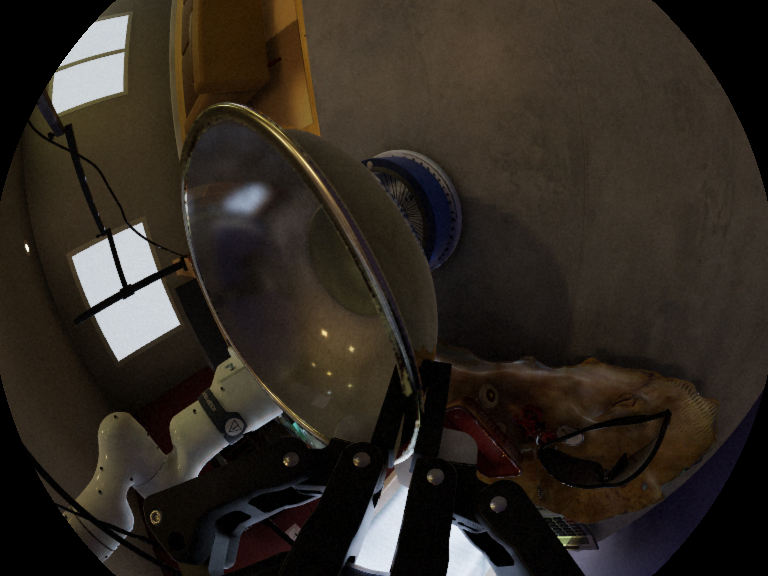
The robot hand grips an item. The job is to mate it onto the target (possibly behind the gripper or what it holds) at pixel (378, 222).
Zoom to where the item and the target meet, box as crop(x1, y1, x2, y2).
crop(180, 80, 490, 390)
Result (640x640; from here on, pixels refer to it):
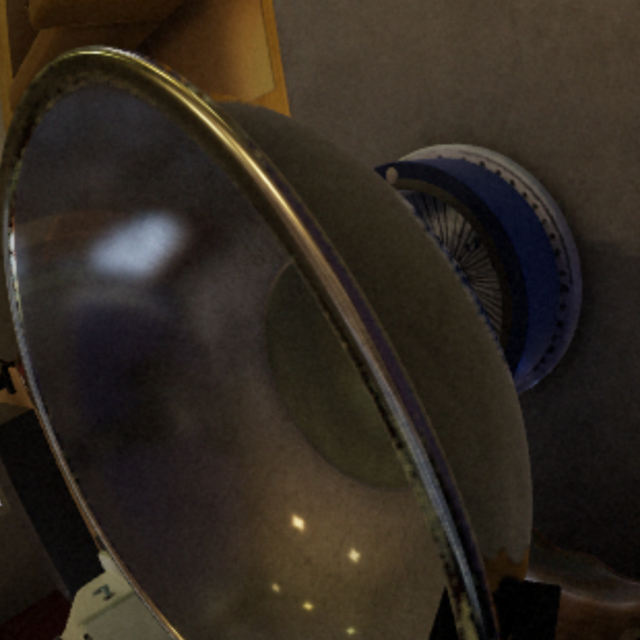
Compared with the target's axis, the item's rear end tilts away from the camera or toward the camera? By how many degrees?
0°
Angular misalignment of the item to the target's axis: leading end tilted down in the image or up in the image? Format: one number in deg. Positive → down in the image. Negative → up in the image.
-1
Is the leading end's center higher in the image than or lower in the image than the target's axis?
lower
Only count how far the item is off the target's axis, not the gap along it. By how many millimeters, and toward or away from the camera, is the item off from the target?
6 mm away from the camera.
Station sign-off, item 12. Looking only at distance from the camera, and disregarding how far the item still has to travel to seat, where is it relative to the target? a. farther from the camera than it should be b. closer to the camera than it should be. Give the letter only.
a
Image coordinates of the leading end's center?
[348, 376]
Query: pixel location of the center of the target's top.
[409, 295]
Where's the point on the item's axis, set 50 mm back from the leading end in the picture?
[222, 446]
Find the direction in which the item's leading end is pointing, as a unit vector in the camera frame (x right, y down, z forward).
[0.60, -0.43, 0.68]
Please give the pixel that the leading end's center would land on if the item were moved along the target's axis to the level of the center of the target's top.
[417, 341]
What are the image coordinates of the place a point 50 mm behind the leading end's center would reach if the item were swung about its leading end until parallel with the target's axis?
[220, 443]
